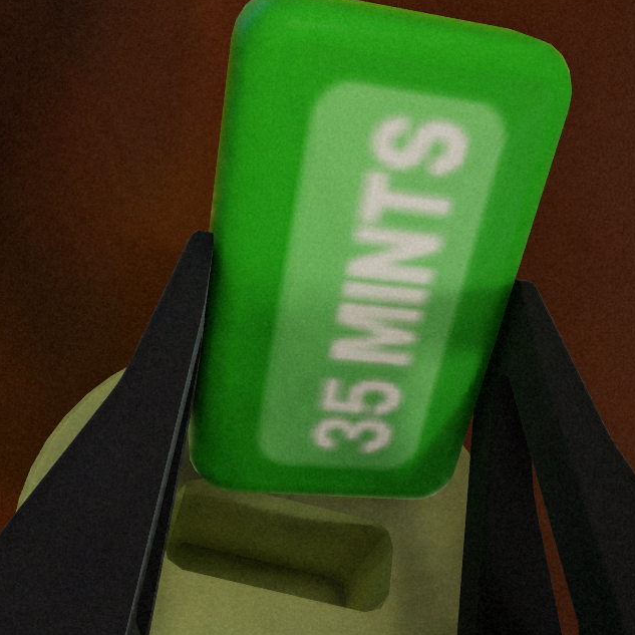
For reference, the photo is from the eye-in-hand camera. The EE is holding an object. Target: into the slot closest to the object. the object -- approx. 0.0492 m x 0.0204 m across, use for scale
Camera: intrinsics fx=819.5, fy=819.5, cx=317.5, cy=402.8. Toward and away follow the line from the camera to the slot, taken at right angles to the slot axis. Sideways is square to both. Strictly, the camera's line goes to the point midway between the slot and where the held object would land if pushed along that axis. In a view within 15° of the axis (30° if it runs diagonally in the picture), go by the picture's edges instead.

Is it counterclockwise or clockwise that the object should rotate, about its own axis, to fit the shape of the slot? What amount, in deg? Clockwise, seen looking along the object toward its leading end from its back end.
Clockwise, 11 deg

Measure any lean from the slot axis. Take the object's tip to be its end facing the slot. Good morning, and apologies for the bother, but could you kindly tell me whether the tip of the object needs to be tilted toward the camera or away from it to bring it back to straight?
Away

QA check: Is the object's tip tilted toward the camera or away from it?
The tip is tilted 23° toward the camera.

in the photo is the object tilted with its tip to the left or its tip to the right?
right

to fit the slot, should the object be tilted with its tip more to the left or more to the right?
left
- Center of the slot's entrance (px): (283, 544)
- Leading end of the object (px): (315, 474)
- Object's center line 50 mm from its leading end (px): (369, 218)

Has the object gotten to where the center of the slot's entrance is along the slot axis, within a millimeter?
No
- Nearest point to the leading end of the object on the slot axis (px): (323, 476)
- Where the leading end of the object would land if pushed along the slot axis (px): (276, 542)
